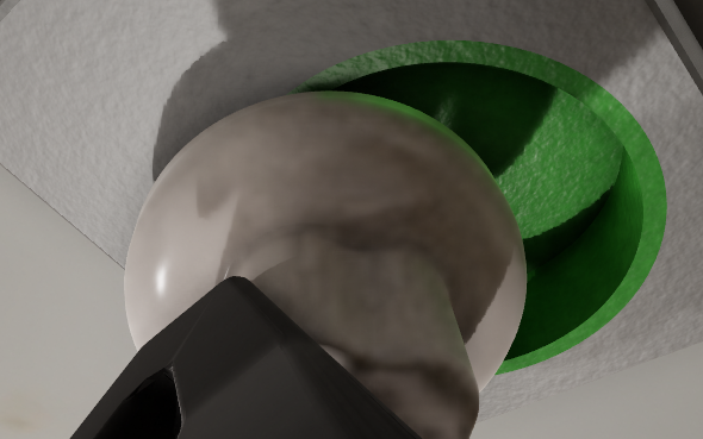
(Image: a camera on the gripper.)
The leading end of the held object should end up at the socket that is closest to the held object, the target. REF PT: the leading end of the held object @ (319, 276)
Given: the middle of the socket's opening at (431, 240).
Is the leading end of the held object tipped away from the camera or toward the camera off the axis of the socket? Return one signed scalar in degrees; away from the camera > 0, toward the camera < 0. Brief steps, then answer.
If it were straight, the held object would be seen about 42° from end-on
It's seen about 30° from end-on
Its rear end leans 42 - 30 = 12° toward the camera, so its leading end points away from the camera
=> 12
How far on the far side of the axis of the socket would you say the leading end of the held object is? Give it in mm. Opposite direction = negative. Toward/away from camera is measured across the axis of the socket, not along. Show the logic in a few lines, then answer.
Leading end at (319, 276), socket at (431, 240)
Gap along the axis ≈ 7.3 mm
Pushed straight in, it lands at (325, 241)
Its miss has a component of 9.5 px away from the camera
Scale that way ≈ 5.7 px/mm
Offset = 9.5 / 5.7 = 1.7 mm
=> 1.7
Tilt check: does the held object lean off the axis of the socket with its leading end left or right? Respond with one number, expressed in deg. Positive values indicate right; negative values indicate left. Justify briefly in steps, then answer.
Leading end at (319, 276)
10 mm back along its center line: (323, 317)
If it were straight, that would be at (311, 330)
The difference has a component of 12.1 px right
At about 8.16 px/mm, that's 12.1 / 8.16 = 1.5 mm
Its rear end leans asin(1.5 / 10) = 9° that way, so its leading end points left
=> -9
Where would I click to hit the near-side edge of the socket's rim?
(458, 62)
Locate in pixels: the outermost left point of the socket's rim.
(241, 226)
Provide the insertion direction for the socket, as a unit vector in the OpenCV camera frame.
[0.18, -0.70, 0.69]
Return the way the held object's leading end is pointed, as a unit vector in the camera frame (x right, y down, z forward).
[0.03, -0.54, 0.84]
